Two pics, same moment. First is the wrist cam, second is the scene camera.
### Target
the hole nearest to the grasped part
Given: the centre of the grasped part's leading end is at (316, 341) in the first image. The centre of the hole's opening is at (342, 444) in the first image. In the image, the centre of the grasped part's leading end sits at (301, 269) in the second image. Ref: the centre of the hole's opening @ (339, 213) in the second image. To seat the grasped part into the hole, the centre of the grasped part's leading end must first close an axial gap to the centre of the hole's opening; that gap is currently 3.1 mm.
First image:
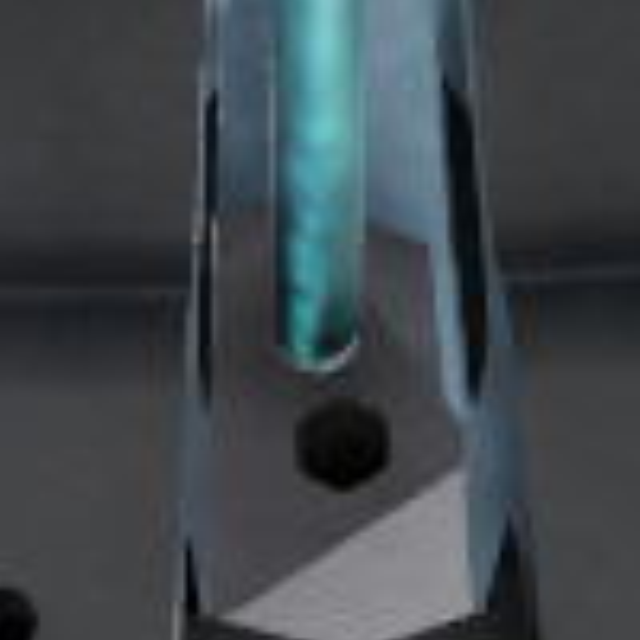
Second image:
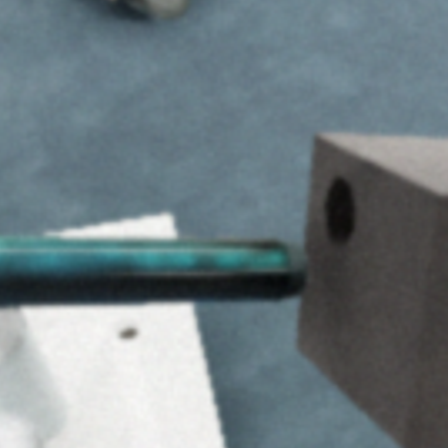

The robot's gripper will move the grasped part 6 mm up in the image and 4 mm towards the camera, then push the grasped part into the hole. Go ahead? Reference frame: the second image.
Yes. It's already straight, so go ahead.

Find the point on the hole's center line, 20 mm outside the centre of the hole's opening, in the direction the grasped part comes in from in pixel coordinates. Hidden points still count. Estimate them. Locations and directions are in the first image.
(343, 301)

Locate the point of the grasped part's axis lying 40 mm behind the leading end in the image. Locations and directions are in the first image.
(314, 41)

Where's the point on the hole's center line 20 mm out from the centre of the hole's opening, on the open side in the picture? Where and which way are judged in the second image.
(163, 211)

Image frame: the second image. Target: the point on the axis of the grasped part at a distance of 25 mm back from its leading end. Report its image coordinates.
(79, 271)

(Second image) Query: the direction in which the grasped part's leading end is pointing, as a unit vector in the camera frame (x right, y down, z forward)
[0.87, -0.08, 0.49]

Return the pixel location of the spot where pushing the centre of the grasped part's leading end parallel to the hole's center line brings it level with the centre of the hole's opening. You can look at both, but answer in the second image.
(325, 269)

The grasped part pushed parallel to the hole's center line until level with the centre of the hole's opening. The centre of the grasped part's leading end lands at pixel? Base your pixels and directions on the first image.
(317, 362)

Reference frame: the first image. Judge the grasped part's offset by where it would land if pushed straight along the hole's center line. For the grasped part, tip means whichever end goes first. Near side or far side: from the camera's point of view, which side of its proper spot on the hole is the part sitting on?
Far side

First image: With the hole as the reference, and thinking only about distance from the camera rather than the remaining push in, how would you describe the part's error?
Further from the camera than the target
